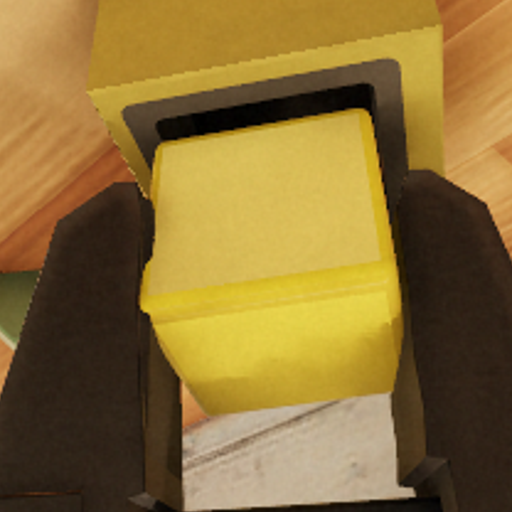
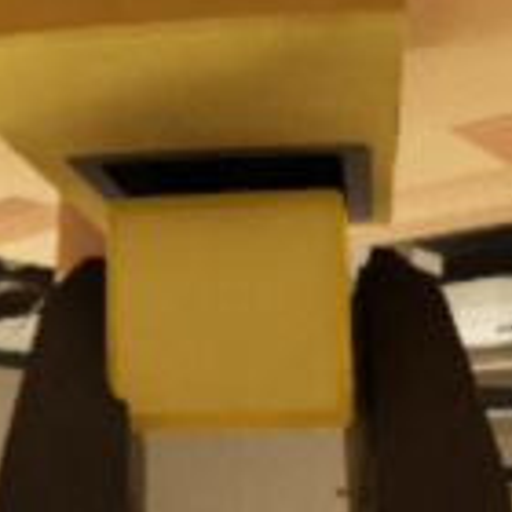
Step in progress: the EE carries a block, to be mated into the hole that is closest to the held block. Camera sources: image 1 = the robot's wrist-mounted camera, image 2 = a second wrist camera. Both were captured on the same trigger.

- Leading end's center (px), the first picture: [280, 188]
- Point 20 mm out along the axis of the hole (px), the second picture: [234, 335]
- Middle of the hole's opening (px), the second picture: [234, 192]
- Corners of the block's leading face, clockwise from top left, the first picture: [153, 137], [368, 100], [386, 231], [210, 259]
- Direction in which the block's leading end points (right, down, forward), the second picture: [-0.03, -0.99, 0.13]
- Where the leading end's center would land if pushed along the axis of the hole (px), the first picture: [279, 173]
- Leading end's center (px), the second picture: [238, 213]
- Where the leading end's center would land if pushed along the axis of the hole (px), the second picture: [238, 191]
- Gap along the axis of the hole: 3 mm
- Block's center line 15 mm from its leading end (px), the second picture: [239, 321]
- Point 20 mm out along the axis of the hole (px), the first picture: [290, 281]
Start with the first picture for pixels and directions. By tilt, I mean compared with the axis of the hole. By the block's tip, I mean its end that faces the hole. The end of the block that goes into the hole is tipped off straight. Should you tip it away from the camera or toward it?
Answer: toward
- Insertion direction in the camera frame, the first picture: [-0.07, -0.81, 0.58]
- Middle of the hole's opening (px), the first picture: [282, 171]
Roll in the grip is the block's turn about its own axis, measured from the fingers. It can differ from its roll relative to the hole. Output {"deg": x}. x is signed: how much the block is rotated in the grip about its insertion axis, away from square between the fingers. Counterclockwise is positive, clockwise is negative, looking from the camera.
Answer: {"deg": 9}
